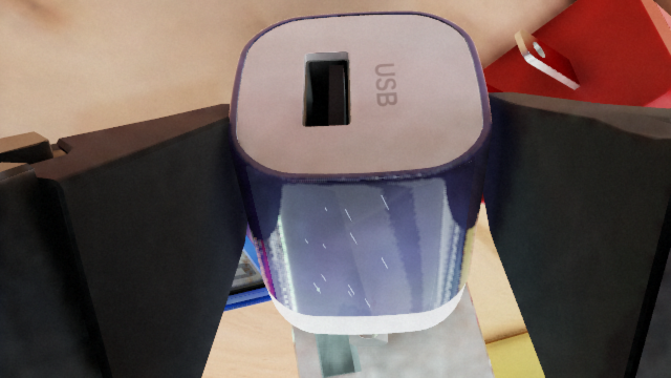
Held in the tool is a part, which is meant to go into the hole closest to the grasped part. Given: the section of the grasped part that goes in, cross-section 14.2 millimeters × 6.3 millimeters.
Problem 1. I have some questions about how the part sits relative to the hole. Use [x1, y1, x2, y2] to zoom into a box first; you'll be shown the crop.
[240, 28, 590, 378]
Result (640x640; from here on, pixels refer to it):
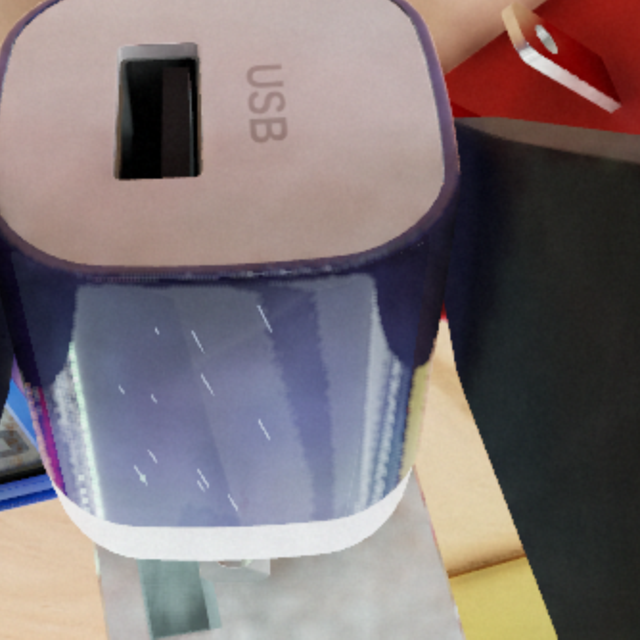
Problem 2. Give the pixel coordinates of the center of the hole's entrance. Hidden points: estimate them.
[172, 558]
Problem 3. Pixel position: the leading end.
[233, 516]
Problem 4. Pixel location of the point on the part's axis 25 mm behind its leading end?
[225, 353]
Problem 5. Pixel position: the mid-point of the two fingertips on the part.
[218, 162]
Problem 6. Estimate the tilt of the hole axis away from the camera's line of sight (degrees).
18
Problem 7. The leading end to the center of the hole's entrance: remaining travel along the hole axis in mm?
4.2 mm
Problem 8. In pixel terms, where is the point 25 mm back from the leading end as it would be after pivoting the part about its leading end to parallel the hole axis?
[253, 406]
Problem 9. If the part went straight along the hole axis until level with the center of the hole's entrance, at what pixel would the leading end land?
[230, 530]
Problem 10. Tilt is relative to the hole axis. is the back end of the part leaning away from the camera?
yes
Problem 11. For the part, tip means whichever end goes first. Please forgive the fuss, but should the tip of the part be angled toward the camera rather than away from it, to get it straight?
No
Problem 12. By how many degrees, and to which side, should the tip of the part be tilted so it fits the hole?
6° to the left
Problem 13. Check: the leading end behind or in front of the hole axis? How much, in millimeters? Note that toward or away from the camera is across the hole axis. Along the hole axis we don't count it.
3.5 mm behind
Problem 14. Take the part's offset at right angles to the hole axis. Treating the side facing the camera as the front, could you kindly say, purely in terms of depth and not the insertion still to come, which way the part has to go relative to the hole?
Toward the front
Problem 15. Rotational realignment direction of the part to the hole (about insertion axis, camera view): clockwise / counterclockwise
counterclockwise
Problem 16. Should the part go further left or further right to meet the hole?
left
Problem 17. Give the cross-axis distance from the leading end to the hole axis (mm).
6.3
